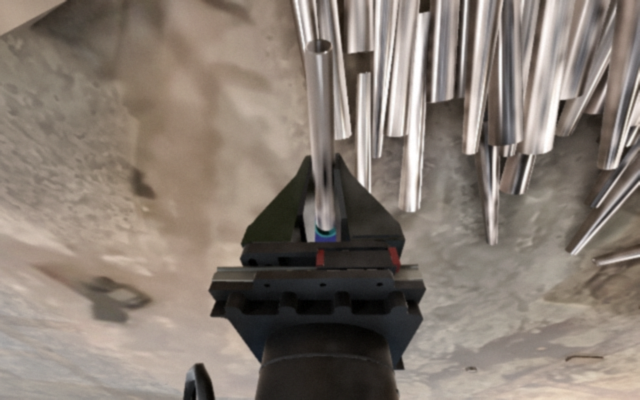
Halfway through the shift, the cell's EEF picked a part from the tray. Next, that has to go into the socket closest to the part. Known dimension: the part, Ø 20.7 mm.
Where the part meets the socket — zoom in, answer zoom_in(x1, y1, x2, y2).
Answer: zoom_in(270, 160, 370, 260)
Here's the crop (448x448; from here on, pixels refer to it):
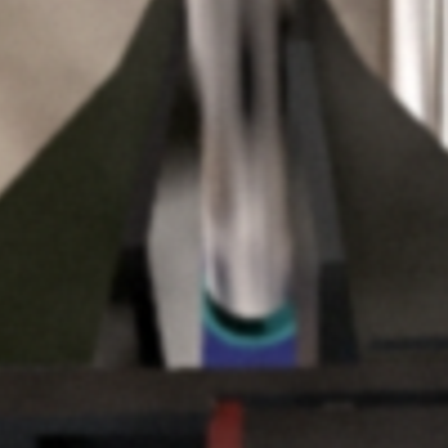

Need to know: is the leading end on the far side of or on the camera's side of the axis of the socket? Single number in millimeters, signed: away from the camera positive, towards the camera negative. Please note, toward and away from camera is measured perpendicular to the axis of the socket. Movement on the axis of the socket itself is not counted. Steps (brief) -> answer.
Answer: Leading end at [252, 273], socket at [255, 292]
Gap along the axis ≈ 4.0 mm
Pushed straight in, it lands at [253, 282]
Its miss has a component of 10.0 px away from the camera
Scale that way ≈ 3.89 px/mm
Offset = 10.0 / 3.89 = 2.6 mm
So: +2.6

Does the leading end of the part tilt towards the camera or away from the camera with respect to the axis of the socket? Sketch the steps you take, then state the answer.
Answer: If it were straight, the part would be seen about 30° from end-on
It's seen about 23° from end-on
Its back end leans 30 - 23 = 7° towards the camera, so its leading end points away from the camera
So: away

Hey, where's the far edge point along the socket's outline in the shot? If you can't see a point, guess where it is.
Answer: [247, 250]

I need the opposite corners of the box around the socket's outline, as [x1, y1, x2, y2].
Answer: [206, 249, 304, 337]

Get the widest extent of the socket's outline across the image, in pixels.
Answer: 100

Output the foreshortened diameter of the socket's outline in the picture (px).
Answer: 87

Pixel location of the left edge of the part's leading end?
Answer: [206, 281]

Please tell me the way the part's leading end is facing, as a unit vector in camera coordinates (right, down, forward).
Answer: [0.04, 0.49, 0.87]

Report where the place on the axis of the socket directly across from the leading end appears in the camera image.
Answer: [253, 283]
